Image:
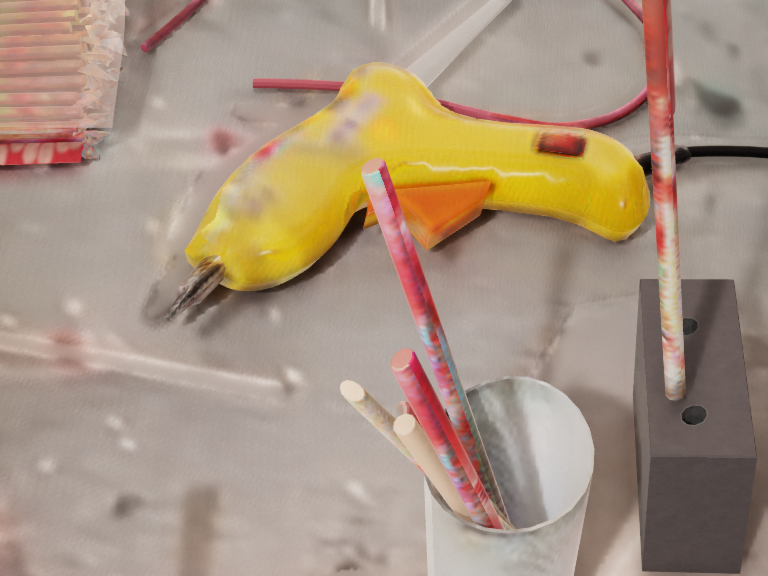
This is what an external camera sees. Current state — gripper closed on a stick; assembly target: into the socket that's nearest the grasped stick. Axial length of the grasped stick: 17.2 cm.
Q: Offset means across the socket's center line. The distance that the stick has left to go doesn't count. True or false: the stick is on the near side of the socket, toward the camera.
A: False
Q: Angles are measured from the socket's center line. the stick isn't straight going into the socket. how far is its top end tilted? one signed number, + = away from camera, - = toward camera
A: -5°
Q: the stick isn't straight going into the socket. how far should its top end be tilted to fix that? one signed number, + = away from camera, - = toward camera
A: +5°
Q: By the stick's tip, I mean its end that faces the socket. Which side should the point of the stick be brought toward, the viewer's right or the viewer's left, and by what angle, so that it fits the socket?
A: The viewer's left, 5°
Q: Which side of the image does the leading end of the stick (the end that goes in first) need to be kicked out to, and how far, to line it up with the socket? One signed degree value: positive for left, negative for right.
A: 5°
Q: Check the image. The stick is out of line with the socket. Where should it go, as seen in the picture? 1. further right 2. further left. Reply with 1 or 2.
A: 1
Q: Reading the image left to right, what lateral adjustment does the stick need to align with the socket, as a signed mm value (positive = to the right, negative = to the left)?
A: +4.6 mm
